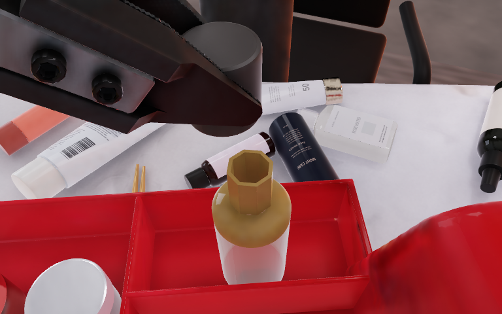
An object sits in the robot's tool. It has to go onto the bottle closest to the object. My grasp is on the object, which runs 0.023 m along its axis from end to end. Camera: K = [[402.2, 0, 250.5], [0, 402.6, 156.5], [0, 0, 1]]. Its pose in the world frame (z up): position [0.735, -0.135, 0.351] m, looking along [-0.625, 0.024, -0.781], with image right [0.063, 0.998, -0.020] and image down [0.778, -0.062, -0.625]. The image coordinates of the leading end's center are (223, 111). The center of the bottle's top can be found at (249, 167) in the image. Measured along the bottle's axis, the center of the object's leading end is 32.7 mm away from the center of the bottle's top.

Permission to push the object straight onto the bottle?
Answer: No. Shift the object 7.1 mm right and 3.6 mm away from the camera. Then push it straight on.

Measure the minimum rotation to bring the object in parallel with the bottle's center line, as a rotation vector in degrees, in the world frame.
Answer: [1, 1, 0]

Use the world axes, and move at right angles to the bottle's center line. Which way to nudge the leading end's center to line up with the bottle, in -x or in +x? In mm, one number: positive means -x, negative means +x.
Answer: +3.7

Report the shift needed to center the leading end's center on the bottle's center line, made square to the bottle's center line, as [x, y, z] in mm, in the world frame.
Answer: [-3.7, 7.1, 0.0]

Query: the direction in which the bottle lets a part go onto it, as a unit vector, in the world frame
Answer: [0.00, 0.00, -1.00]
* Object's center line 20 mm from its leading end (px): (219, 54)
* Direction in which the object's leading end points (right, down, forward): [0.01, 0.64, 0.77]
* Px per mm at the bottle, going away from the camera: 2.2
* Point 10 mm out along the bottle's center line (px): (249, 149)
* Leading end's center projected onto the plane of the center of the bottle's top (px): (230, 176)
